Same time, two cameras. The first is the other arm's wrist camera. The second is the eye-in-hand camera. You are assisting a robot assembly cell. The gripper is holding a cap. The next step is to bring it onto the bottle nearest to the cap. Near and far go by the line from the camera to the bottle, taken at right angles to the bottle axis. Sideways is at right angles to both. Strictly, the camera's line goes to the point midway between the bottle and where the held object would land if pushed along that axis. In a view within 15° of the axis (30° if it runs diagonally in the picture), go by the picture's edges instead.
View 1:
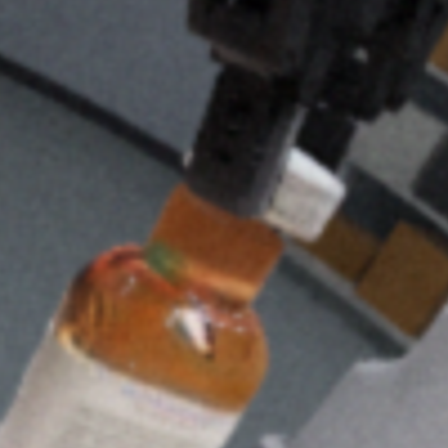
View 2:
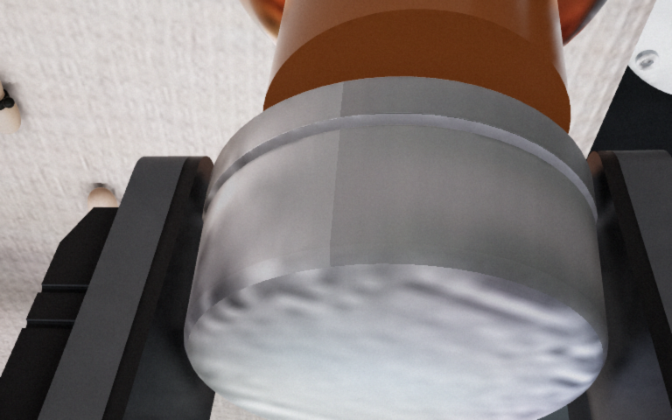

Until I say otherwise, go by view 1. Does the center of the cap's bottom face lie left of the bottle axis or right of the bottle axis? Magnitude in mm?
Right, 2.3 mm
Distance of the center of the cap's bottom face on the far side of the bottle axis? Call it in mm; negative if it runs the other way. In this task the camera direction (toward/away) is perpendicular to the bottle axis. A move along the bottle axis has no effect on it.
-2.7
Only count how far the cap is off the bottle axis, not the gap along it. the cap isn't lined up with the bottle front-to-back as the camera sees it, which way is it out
forward, toward the camera
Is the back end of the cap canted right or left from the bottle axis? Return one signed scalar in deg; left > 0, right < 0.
-2
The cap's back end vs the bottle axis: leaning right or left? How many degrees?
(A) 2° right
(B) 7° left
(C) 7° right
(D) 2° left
A
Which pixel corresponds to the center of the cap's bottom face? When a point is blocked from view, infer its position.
x=250, y=198
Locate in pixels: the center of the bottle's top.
x=230, y=215
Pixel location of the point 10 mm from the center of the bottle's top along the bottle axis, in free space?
x=245, y=188
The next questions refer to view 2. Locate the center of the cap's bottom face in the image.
x=397, y=210
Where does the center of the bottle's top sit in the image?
x=413, y=133
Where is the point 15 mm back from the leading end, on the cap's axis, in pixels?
x=396, y=335
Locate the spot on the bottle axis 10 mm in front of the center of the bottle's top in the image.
x=413, y=203
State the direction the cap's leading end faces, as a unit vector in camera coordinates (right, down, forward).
[0.05, -0.81, 0.58]
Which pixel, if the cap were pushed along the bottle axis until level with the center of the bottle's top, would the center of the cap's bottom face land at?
x=398, y=152
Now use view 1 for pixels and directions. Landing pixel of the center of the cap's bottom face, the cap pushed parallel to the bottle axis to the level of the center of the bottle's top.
x=237, y=221
